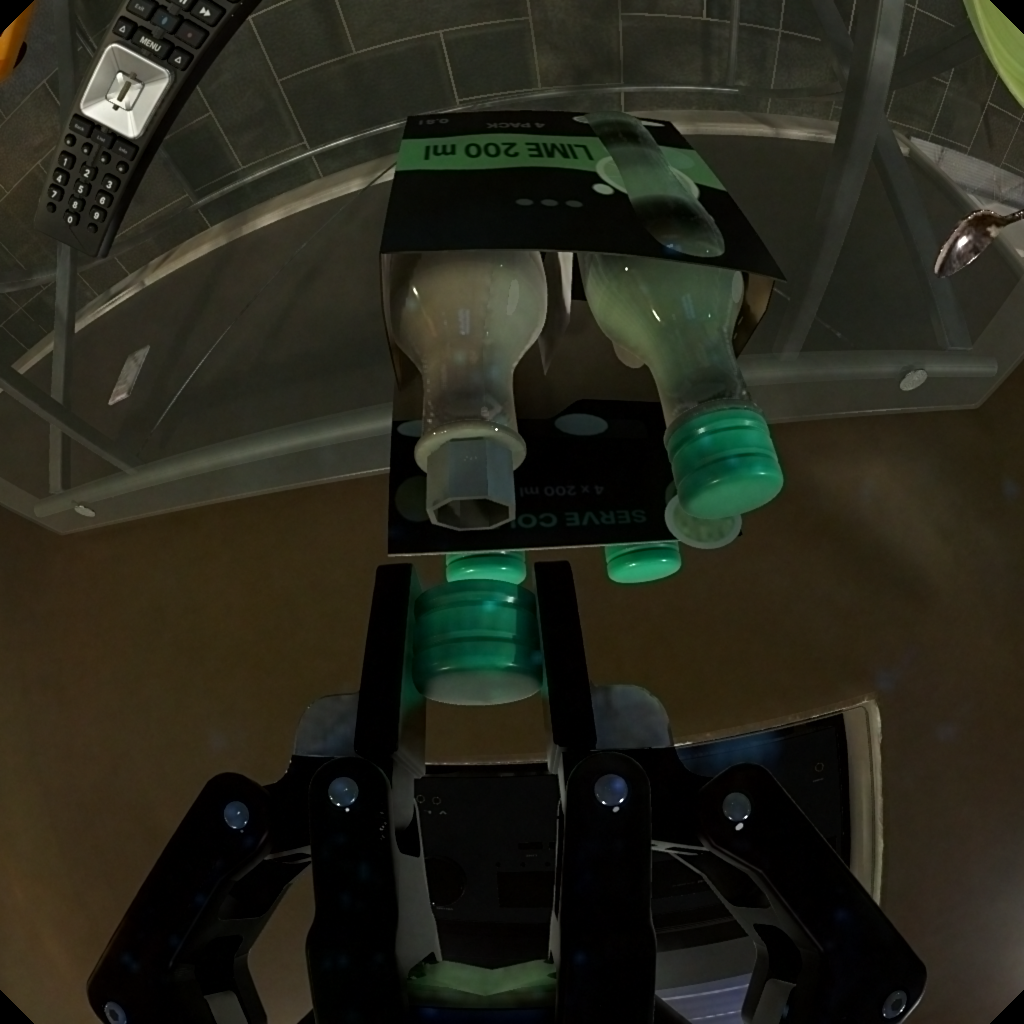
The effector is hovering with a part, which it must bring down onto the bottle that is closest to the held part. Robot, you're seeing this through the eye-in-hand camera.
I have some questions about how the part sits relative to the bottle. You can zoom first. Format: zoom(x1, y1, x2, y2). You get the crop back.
zoom(300, 400, 640, 740)
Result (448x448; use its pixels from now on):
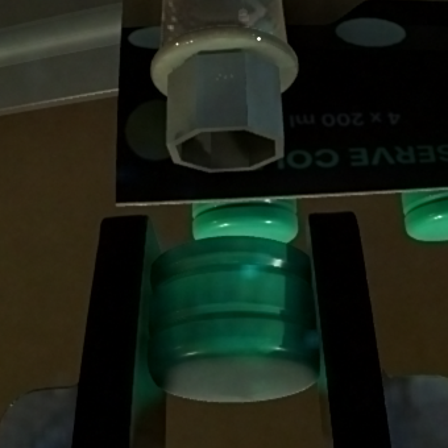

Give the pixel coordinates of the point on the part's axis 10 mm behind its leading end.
(233, 336)

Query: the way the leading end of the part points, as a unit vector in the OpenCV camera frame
[-0.04, -0.79, 0.62]

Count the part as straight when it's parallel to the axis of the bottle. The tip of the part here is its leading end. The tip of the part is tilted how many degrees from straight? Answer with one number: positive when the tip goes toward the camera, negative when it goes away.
-15.3°

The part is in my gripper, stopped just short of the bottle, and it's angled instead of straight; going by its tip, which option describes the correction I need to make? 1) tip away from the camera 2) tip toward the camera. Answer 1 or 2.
2

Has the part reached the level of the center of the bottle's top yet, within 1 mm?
no

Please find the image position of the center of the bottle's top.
(226, 151)

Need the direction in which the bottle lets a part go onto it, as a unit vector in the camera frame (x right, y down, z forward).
[-0.06, -0.92, 0.39]

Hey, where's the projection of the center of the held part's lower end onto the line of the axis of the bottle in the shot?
(231, 280)

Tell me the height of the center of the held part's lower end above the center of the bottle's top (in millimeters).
22

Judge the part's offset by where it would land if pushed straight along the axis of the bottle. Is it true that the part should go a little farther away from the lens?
Yes

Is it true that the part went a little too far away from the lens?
No

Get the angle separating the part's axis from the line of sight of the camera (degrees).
63.3

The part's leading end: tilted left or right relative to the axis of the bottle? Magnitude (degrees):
2.1 degrees right

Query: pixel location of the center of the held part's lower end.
(233, 275)

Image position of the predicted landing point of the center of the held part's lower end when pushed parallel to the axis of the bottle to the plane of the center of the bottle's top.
(227, 142)

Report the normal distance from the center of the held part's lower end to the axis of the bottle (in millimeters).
4
